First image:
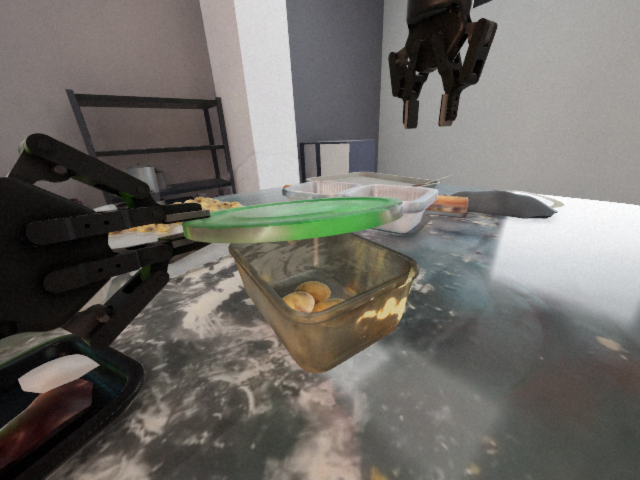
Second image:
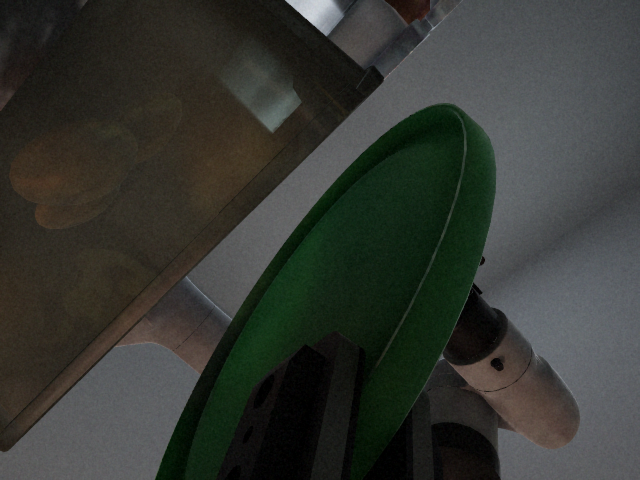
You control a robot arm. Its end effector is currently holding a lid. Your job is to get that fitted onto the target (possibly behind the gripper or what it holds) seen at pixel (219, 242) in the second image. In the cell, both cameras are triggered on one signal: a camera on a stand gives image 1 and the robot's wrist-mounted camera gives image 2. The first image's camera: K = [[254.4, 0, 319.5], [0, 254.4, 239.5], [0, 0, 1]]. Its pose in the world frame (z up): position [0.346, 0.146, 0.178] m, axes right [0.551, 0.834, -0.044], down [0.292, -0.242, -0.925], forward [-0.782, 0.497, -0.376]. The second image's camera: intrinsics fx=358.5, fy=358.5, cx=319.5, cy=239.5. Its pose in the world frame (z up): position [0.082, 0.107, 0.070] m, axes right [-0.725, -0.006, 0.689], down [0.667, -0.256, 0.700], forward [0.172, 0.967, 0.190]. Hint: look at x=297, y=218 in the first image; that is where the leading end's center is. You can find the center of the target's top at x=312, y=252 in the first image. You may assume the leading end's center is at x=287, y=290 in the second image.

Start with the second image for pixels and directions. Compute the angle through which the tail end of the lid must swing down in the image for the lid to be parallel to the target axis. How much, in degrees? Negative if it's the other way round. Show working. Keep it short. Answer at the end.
Leading end at x=287, y=290
10 mm back along its center line: x=305, y=302
If it were straight, that would be at x=303, y=305
The difference has a component of 3.7 px up in the image
At about 2.25 px/mm, that's 3.7 / 2.25 = 1.6 mm
Its tail end leans asin(1.6 / 10) = 9° that way, so its leading end points down in the image
So: 9
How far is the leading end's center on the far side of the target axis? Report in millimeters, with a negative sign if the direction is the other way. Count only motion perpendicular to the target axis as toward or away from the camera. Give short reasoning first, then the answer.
The second image: leading end at x=287, y=290, target at x=219, y=242
The first image: leading end at x=297, y=218, target at x=312, y=252
Let g be the gap along the axis, d the offset away from the second image's camera, and s the offset downward in the second image
s ≈ -5.6 mm
In the second image it looks 35.8 mm out along the axis: 1.0 g = 35.8
In the first image it looks -13.2 mm across the axis (right is positive): 0.99 d + 0.17 s = -13.2
Solving: g = 35.8 mm, d = -12.4 mm
So: -12.4
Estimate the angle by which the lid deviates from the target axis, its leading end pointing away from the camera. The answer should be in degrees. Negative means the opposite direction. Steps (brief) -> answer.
Leading end at x=287, y=290
10 mm back along its center line: x=305, y=302
If it were straight, that would be at x=303, y=305
The difference has a component of 0.0 px towards the camera
At about 0.63 px/mm, that's 0.0 / 0.63 = 0.0 mm
Its tail end leans asin(0.0 / 10) = 0° that way
So: 0
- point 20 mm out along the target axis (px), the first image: x=311, y=233
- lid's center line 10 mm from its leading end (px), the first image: x=296, y=207
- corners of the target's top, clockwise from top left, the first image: x=222, y=241, x=319, y=218, x=433, y=265, x=297, y=330
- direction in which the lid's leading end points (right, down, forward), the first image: [0.08, 0.97, 0.22]
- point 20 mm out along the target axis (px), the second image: x=250, y=272
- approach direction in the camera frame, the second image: [-0.69, -0.70, -0.19]
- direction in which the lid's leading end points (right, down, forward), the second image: [-0.79, -0.57, -0.21]
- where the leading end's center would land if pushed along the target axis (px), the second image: x=228, y=233
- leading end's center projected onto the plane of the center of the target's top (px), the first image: x=299, y=251
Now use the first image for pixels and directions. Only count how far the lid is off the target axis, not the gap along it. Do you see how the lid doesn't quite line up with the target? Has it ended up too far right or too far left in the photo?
It's ended up too far left.
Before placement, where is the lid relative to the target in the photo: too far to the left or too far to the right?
It's too far to the left.
